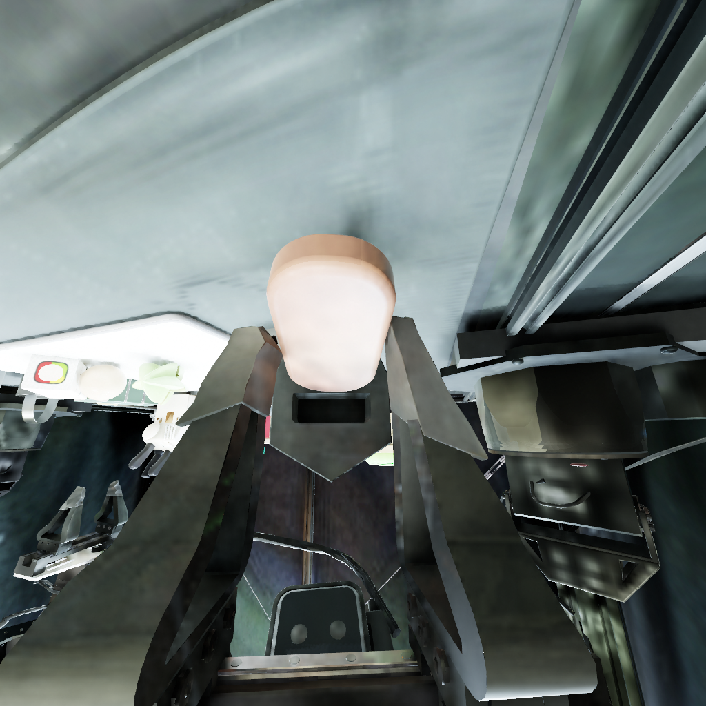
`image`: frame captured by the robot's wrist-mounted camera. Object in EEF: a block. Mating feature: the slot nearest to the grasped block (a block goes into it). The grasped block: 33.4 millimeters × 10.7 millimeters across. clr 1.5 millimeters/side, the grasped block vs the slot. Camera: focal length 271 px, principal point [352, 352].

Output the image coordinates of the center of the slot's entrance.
[331, 407]
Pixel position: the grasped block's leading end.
[332, 381]
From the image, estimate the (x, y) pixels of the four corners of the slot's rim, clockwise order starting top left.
[292, 393], [370, 392], [371, 422], [291, 423]
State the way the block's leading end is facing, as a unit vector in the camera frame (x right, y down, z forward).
[-0.07, 0.54, 0.84]
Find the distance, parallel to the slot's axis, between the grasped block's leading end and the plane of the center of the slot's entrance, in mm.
Unclear when looking along the axis: probably 5 to 19 mm. A look from the side would settle it.
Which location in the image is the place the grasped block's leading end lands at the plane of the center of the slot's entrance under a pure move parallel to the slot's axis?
[332, 386]
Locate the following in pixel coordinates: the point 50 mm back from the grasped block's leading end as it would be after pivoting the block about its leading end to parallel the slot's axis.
[332, 345]
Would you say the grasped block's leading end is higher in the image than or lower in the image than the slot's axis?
higher
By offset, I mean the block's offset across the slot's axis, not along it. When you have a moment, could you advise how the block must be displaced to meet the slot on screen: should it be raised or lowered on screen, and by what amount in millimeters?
Lowered, 9.9 mm
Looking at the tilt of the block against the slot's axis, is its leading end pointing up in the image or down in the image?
down
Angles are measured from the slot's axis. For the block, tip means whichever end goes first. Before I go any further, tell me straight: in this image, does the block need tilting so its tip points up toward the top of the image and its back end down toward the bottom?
Yes
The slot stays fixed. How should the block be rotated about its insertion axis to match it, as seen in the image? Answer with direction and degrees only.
counterclockwise 1.6 degrees
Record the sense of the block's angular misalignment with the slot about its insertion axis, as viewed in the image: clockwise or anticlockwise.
clockwise
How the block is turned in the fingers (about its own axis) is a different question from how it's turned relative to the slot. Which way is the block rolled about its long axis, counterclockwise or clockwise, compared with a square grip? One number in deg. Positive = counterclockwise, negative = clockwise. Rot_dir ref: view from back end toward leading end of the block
-0.9
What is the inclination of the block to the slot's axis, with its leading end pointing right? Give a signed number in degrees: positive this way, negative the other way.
0.4
